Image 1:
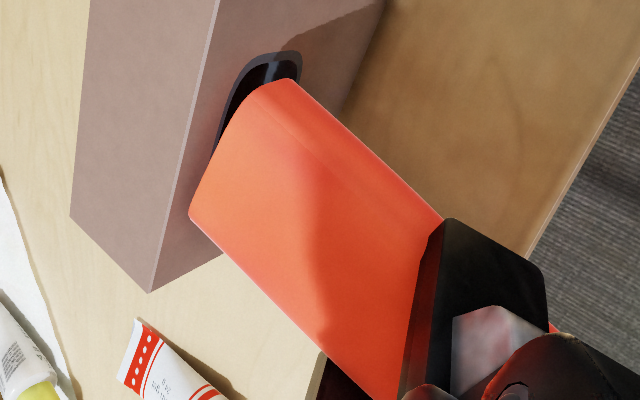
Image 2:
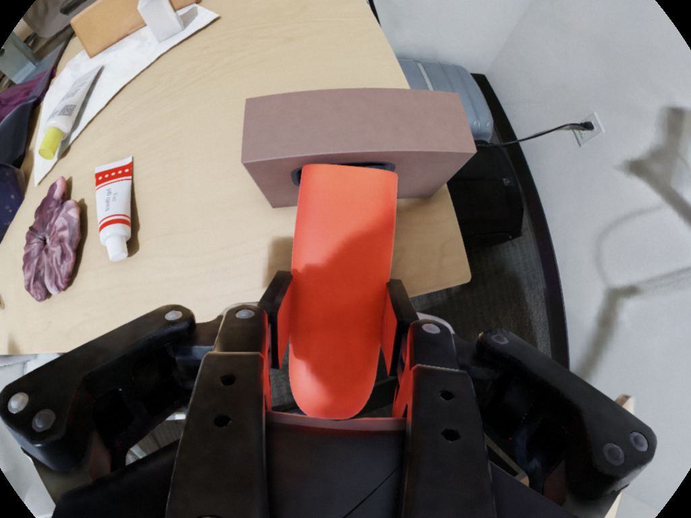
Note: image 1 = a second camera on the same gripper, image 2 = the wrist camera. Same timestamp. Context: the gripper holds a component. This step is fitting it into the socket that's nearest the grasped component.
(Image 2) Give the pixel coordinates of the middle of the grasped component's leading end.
(349, 173)
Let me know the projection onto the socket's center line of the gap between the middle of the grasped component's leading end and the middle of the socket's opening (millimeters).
3.5 mm
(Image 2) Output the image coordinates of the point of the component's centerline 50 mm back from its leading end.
(339, 290)
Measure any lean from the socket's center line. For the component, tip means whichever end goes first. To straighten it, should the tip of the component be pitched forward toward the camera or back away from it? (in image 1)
The tip should be pitched back away from the camera.
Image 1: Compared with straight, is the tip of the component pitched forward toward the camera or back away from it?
The tip is pitched forward toward the camera.
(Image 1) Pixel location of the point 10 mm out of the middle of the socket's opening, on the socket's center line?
(279, 165)
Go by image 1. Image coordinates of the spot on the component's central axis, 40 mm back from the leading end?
(367, 275)
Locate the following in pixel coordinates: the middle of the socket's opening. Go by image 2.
(343, 174)
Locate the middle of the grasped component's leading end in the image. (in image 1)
(237, 151)
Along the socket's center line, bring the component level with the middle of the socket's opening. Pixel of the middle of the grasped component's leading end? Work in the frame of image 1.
(226, 142)
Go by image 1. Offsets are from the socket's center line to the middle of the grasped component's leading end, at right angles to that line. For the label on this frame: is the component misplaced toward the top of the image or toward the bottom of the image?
Bottom
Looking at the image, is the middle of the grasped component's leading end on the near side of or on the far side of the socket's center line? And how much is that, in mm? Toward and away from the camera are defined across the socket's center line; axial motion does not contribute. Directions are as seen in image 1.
Near side, 8.2 mm
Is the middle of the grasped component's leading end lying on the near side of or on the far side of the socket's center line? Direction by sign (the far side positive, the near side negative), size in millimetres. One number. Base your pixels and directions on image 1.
-8.2
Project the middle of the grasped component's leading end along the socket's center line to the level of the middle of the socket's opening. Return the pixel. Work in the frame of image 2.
(348, 166)
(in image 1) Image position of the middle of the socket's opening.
(249, 142)
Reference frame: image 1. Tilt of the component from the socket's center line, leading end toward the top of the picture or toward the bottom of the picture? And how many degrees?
Up, 5.2°
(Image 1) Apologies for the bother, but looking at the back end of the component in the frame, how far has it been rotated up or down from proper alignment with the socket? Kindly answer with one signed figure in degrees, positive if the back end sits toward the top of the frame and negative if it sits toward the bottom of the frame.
-5.2°
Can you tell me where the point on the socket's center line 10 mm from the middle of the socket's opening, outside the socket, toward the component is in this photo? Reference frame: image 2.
(345, 194)
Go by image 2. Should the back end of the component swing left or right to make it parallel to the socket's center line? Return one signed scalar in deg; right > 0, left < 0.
10.2
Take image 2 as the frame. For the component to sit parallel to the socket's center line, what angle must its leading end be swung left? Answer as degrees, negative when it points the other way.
10.2
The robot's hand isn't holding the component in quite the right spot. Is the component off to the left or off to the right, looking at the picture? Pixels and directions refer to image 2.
It's off to the right.
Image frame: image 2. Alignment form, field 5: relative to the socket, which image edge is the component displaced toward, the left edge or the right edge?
Right edge
